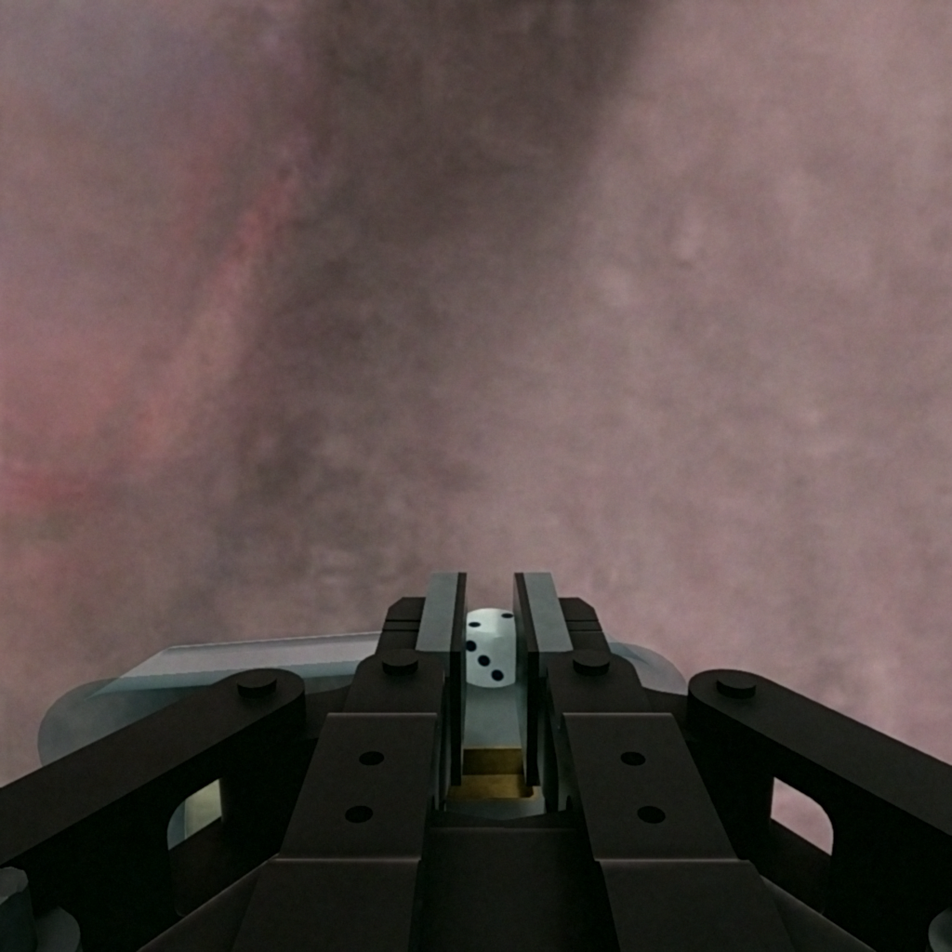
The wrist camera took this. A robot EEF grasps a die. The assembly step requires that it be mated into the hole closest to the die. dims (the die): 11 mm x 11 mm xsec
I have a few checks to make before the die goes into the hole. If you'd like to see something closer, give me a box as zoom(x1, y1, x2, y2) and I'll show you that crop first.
zoom(370, 580, 710, 920)
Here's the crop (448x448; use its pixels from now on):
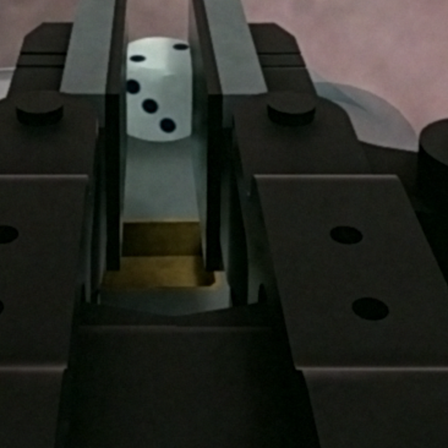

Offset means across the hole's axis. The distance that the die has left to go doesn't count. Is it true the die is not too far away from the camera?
Yes

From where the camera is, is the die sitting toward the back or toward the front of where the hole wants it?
front

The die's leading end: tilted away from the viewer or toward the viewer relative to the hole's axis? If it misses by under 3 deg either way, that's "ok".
ok

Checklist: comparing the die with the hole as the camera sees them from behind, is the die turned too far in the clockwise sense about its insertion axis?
Yes

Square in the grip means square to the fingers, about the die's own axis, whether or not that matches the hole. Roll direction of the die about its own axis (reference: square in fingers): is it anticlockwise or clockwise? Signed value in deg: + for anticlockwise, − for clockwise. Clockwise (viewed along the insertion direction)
-14

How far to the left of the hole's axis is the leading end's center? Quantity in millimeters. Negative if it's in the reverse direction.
0.1
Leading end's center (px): [159, 123]
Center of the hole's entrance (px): [158, 252]
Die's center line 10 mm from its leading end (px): [159, 59]
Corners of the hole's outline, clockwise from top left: [105, 222], [206, 221], [216, 286], [105, 287]
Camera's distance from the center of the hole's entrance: 18.6 cm
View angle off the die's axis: 61 deg
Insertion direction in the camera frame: [-0.01, 0.96, 0.27]
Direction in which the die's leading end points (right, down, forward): [0.00, 0.96, 0.27]
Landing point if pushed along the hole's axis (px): [157, 290]
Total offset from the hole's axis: 9.1 mm
